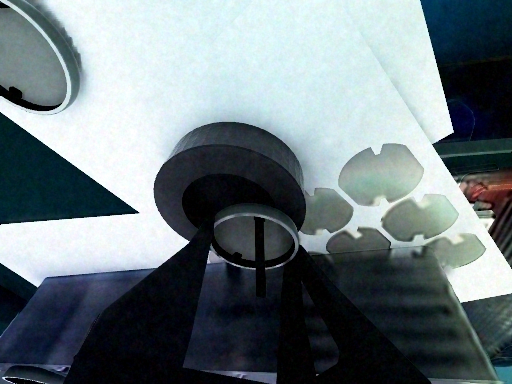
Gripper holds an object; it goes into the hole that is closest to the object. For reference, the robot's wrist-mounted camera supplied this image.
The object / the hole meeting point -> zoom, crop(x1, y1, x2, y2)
crop(130, 100, 350, 320)
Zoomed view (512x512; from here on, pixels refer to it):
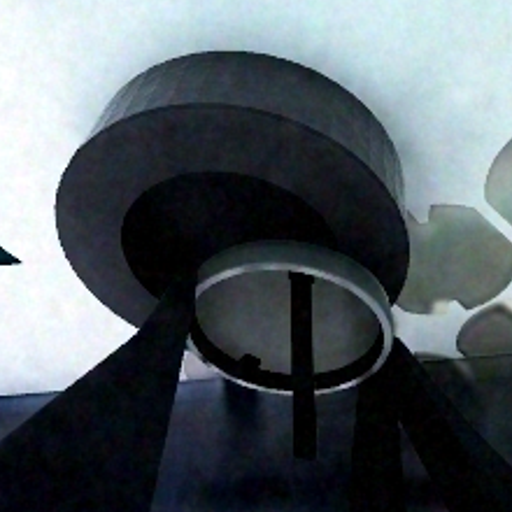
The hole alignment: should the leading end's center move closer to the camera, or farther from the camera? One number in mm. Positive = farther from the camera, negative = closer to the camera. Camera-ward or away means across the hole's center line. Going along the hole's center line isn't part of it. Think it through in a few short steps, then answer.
Leading end at (288, 306), hole at (230, 259)
Gap along the axis ≈ 2.7 mm
Pushed straight in, it lands at (290, 297)
Its miss has a component of 26.3 px farther from the camera
Scale that way ≈ 2.88 px/mm
Offset = 26.3 / 2.88 = 9.1 mm
So: -9.1
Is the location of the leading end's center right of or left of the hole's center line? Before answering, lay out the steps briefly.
Leading end at (288, 306), hole at (230, 259)
Gap along the axis ≈ 2.7 mm
Pushed straight in, it lands at (290, 297)
Its miss has a component of 65.5 px right
Scale that way ≈ 4.3 px/mm
Offset = 65.5 / 4.3 = 15.2 mm
So: right
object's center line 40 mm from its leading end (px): (266, 476)
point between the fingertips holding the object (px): (284, 321)
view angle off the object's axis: 51°
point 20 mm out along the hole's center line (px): (212, 330)
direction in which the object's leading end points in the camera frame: [0.10, -0.66, 0.74]
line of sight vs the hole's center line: 47°
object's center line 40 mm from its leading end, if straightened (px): (266, 475)
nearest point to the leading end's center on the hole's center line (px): (228, 268)
